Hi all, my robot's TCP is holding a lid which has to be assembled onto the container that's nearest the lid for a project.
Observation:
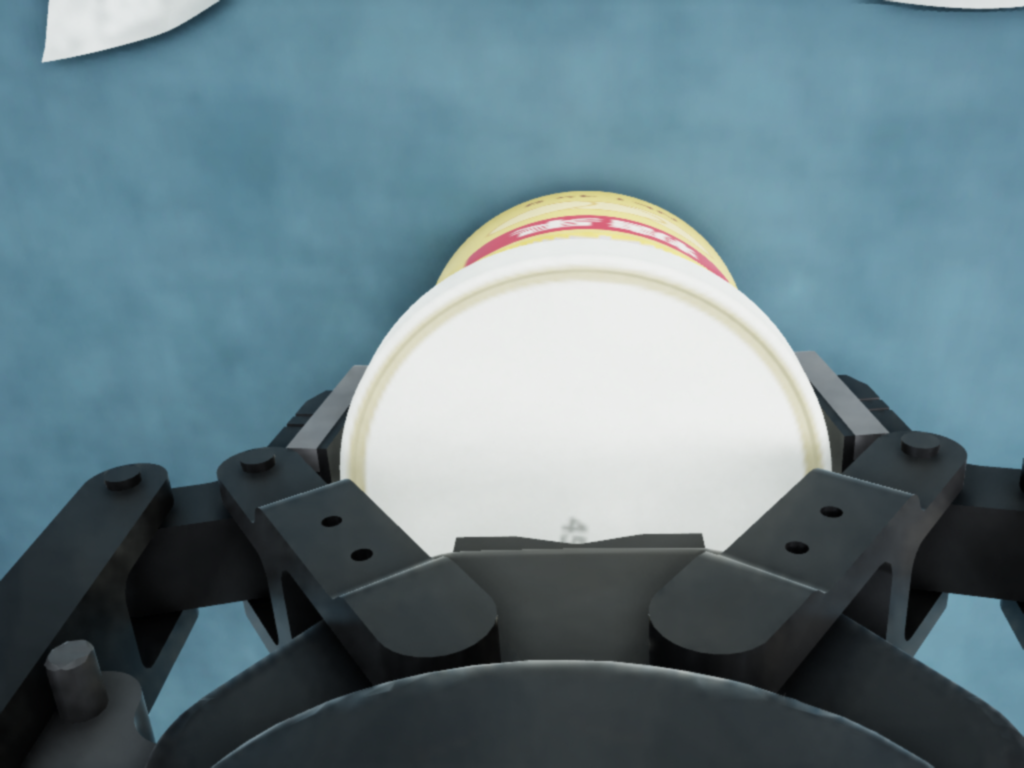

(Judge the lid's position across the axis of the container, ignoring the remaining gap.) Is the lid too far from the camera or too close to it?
Too close to the camera, by 3 mm.
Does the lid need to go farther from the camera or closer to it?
Farther from the camera, by 3 mm.
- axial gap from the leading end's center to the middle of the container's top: 21 mm
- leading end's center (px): [581, 464]
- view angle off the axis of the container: 26°
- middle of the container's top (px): [584, 425]
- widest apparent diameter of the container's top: 394 px
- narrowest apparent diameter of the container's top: 351 px
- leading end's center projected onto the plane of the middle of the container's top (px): [581, 409]
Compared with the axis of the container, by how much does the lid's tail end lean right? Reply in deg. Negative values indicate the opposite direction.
0
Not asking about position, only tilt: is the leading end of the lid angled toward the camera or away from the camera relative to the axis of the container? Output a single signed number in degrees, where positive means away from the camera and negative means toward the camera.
0
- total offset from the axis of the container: 3 mm
